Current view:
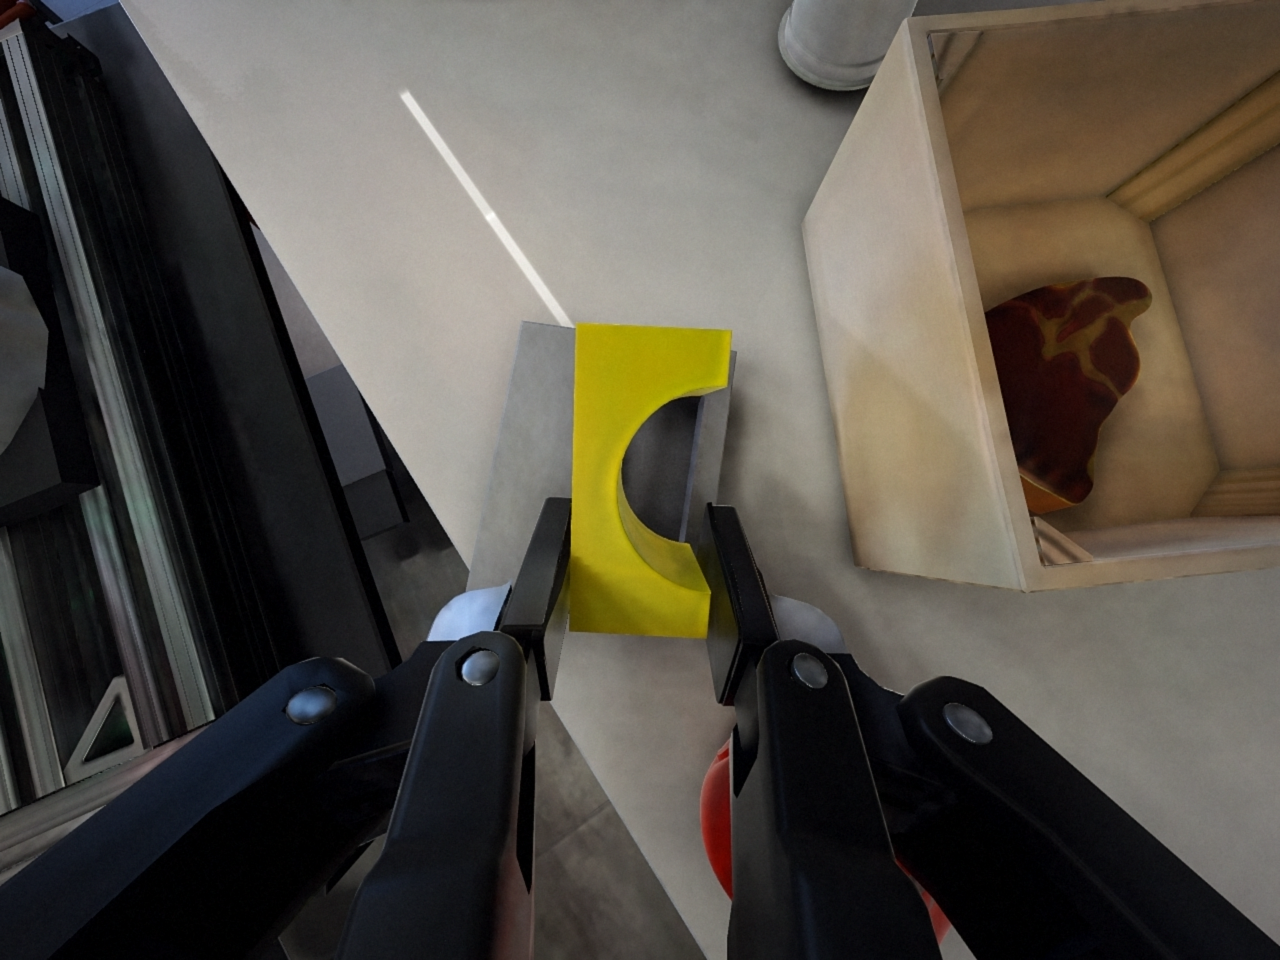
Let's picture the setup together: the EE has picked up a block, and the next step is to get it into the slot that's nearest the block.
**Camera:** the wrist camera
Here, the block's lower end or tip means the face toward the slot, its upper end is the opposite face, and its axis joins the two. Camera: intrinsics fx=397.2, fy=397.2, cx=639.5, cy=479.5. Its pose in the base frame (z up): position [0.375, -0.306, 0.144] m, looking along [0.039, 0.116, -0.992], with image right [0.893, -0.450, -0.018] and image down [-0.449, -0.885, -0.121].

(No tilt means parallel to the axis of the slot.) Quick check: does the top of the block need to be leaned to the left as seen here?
Yes.
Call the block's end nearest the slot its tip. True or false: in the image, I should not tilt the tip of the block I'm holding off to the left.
True
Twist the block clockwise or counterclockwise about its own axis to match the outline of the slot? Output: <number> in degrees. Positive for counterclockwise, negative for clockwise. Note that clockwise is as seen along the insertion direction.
-6
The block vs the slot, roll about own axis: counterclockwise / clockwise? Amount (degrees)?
Counterclockwise, 6°
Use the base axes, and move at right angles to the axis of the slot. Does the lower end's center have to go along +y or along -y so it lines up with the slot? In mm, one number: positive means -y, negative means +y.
0
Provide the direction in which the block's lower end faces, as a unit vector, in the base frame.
[0.10, 0.26, -0.96]
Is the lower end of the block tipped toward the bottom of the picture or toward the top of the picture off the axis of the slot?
Up
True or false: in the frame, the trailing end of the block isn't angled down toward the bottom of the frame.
False
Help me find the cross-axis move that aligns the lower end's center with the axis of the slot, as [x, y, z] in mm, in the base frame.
[0.5, 0.0, 0.0]
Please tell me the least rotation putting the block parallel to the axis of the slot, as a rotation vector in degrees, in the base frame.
[-15, 6, 0]
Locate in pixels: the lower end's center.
(642, 469)
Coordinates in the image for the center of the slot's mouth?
(644, 474)
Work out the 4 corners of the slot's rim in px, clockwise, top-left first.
(612, 369), (707, 383), (677, 586), (577, 569)
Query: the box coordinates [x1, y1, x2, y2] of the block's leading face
[587, 351, 702, 576]
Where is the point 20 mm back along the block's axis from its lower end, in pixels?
(643, 480)
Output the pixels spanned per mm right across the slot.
3.3
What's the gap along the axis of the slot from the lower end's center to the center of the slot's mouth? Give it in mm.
Can't tell exactly when looking along the axis: about 4 to 17 mm. A look from the side would settle it.
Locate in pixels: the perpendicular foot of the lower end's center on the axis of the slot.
(643, 468)
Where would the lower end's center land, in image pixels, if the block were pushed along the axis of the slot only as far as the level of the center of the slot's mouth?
(642, 474)
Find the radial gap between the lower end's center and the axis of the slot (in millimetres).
0 mm
